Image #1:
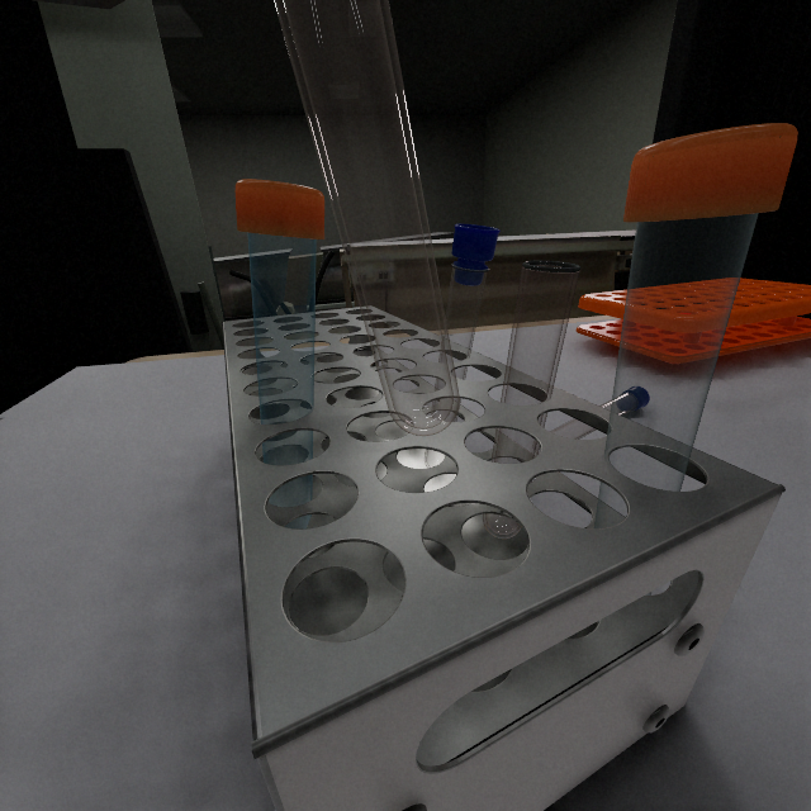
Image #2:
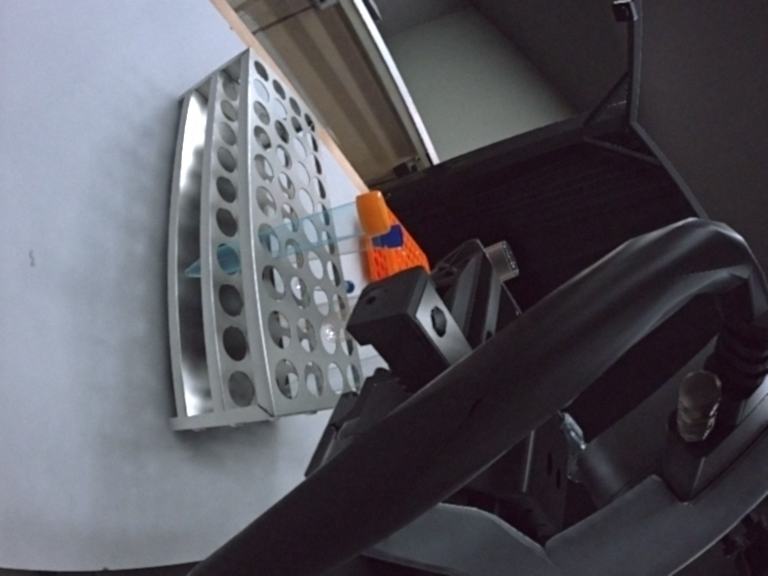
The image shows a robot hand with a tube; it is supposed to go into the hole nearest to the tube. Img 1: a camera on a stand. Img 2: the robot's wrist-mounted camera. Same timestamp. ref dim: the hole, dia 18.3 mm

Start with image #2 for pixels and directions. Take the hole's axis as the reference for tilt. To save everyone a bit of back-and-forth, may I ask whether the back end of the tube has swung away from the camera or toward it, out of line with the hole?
Toward

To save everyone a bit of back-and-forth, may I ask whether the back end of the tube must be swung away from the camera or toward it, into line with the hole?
Away

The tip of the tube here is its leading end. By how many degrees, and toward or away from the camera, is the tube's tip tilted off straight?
10 degrees, away from the camera.

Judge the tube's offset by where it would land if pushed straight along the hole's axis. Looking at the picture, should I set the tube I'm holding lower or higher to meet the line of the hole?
higher

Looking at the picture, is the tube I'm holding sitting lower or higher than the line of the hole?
lower

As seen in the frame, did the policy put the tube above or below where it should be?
Below

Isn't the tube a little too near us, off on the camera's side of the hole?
No

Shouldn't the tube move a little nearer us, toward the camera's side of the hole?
Yes

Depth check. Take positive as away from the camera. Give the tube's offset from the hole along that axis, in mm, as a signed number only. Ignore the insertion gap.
+3

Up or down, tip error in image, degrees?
Down 5°
